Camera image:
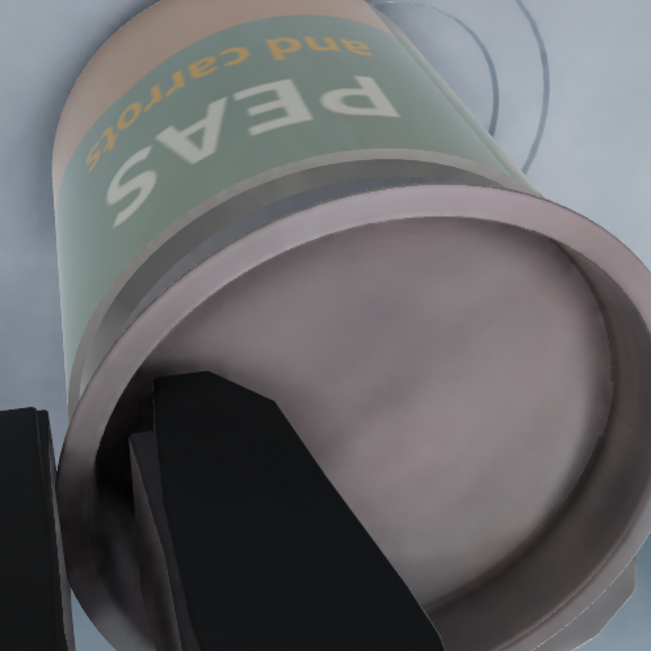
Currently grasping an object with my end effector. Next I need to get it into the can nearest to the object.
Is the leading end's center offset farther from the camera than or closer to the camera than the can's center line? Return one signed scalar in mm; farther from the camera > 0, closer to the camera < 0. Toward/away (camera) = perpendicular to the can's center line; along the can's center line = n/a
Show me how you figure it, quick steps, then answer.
Leading end at (361, 428), can at (342, 390)
Gap along the axis ≈ 7.6 mm
Pushed straight in, it lands at (342, 384)
Its miss has a component of 5.8 px closer to the camera
Scale that way ≈ 6.22 px/mm
Offset = 5.8 / 6.22 = 0.9 mm
Answer: -0.9
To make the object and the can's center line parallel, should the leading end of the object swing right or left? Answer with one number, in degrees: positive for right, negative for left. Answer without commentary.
+3
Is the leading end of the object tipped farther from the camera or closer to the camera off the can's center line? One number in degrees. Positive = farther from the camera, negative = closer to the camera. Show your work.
If it were straight, the object would be seen about 47° from end-on
It's seen about 40° from end-on
Its rear end leans 47 - 40 = 7° closer to the camera, so its leading end points farther from the camera
Answer: +7
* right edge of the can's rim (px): (585, 292)
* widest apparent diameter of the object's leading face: 542 px
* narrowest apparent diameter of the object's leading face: 427 px
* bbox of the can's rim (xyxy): [80, 158, 586, 566]
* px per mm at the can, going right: 8.6
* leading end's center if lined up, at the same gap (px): (360, 435)
